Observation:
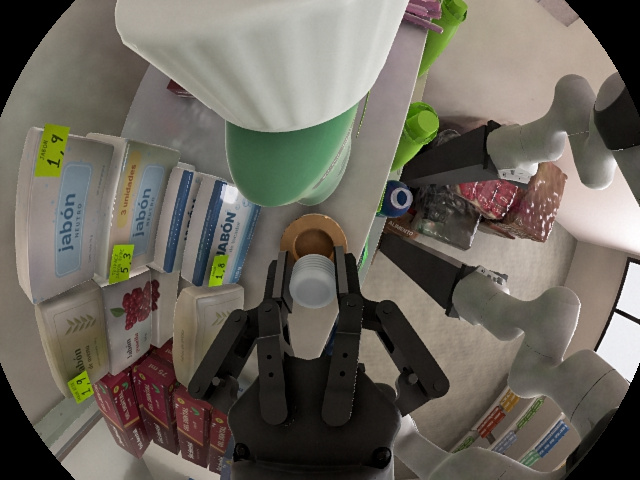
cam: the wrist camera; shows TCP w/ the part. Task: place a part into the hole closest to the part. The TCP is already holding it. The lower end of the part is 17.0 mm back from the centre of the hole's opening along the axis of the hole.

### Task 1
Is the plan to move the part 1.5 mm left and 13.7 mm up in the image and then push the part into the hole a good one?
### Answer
No. Swing the part's tail end 14° up in the image, pivoting on its leading end. Then make that move, and slide it straight in.
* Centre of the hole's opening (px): [313, 248]
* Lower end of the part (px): [314, 273]
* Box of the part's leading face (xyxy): [292, 253, 336, 291]
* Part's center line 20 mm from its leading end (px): [312, 290]
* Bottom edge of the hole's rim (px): [313, 269]
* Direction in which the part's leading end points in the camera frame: [0.04, -0.39, 0.92]
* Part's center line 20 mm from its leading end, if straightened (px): [313, 282]
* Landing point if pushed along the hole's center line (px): [315, 266]
